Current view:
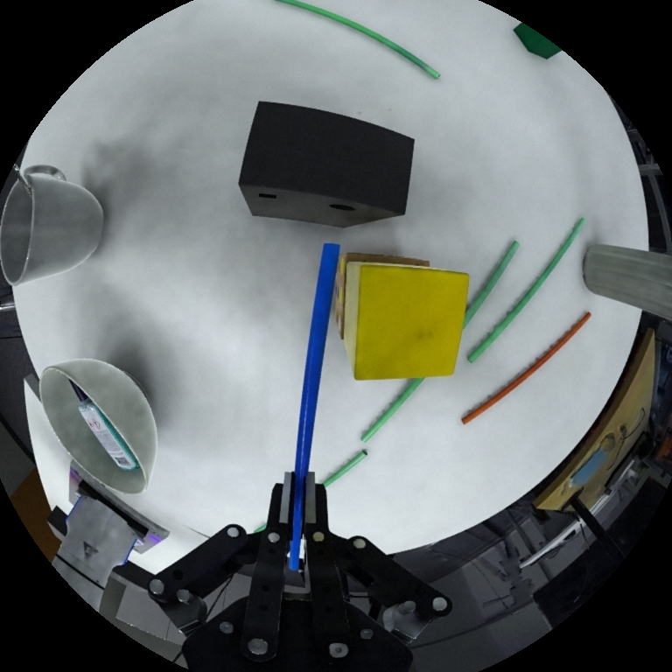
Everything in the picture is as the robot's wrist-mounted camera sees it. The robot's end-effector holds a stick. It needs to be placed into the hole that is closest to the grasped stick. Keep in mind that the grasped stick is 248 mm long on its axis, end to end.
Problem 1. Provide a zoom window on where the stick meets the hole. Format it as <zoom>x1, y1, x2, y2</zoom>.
<zoom>270, 180, 400, 310</zoom>
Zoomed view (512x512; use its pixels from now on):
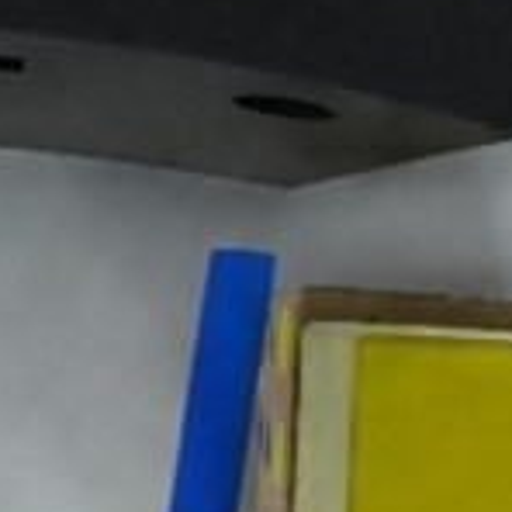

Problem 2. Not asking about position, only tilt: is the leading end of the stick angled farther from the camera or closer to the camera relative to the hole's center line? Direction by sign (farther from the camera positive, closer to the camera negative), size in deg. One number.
8.0

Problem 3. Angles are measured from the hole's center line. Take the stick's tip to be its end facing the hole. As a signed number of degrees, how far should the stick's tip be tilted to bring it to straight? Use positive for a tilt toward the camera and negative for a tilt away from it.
+8.0°

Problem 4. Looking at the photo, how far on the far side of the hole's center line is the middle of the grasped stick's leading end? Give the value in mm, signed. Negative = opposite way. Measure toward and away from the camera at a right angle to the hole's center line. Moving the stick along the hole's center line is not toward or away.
-2
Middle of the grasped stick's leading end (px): [243, 253]
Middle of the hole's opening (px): [285, 108]
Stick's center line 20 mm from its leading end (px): [219, 421]
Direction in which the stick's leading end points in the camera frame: [0.14, -0.98, -0.16]
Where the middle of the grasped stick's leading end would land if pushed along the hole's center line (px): [267, 101]
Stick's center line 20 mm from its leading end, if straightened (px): [218, 420]
